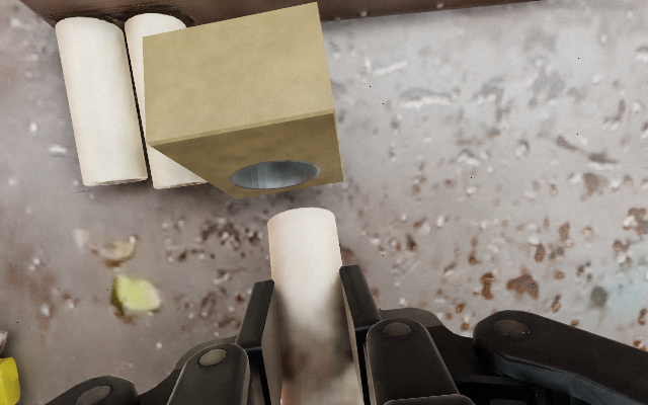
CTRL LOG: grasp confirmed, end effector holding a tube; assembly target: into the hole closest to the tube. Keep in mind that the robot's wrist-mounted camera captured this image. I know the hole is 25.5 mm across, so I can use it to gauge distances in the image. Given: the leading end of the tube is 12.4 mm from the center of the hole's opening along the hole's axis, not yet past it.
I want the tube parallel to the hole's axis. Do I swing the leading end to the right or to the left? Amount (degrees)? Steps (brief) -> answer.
Leading end at [301, 219]
50 mm back along its center line: [321, 388]
If it were straight, that would be at [323, 382]
The difference has a component of 3.2 px to the left
At about 3.47 px/mm, that's 3.2 / 3.47 = 0.9 mm
Its tail end leans asin(0.9 / 50) = 1° that way, so its leading end points to the right
Answer: 1° left
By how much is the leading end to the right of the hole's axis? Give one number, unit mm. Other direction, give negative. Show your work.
Leading end at [301, 219], hole at [276, 176]
Gap along the axis ≈ 12.4 mm
Pushed straight in, it lands at [296, 184]
Its miss has a component of 19.2 px to the right
Scale that way ≈ 3.11 px/mm
Offset = 19.2 / 3.11 = 6.2 mm
Answer: 6.2
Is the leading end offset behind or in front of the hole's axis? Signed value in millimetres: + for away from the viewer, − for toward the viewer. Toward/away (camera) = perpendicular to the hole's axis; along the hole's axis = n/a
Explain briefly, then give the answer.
Leading end at [301, 219], hole at [276, 176]
Gap along the axis ≈ 12.4 mm
Pushed straight in, it lands at [296, 184]
Its miss has a component of 10.0 px away from the viewer
Scale that way ≈ 0.9 px/mm
Offset = 10.0 / 0.9 = 11.1 mm
Answer: 11.1
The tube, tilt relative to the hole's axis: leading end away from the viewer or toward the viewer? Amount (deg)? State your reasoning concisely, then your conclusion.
If it were straight, the tube would be seen about 80° from end-on
It's seen about 70° from end-on
Its tail end leans 80 - 70 = 10° toward the viewer, so its leading end points away from the viewer
Answer: 10° away
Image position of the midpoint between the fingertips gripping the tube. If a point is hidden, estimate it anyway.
[311, 303]
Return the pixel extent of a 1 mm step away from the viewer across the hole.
1.0
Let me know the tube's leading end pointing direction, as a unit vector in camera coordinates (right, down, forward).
[-0.14, -0.92, 0.37]
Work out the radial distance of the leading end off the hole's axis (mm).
12.7
